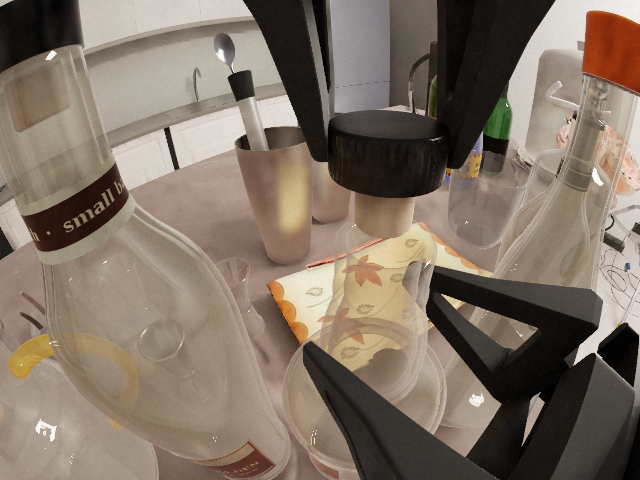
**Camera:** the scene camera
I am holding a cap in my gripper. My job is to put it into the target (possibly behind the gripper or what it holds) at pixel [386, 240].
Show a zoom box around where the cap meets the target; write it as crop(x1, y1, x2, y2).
crop(240, 70, 490, 320)
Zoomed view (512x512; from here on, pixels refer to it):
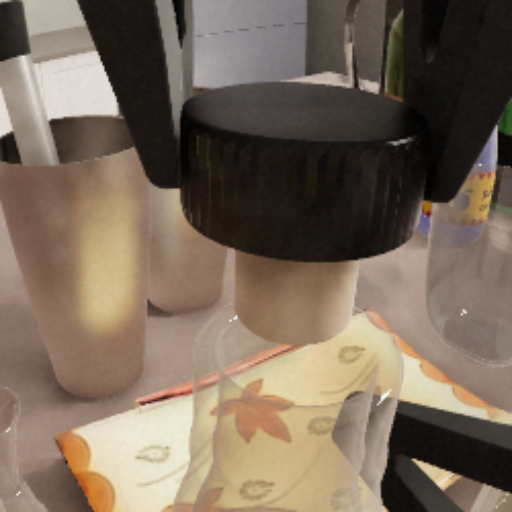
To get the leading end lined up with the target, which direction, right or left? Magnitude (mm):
Right, 1.4 mm
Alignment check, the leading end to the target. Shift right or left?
Right
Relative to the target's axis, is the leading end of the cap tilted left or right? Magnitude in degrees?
0°
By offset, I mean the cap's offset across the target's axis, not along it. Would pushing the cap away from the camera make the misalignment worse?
No
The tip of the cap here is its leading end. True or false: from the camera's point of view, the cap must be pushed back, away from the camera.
True
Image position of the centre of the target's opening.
(299, 348)
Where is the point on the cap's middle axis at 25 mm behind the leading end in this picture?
(304, 126)
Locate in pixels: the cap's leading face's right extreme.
(351, 319)
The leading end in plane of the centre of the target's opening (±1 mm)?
No
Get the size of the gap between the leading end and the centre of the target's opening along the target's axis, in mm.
6.9 mm
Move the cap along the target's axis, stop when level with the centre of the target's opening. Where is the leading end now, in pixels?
(289, 355)
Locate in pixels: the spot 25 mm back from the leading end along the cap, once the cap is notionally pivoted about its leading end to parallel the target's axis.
(305, 126)
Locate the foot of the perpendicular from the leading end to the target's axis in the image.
(304, 306)
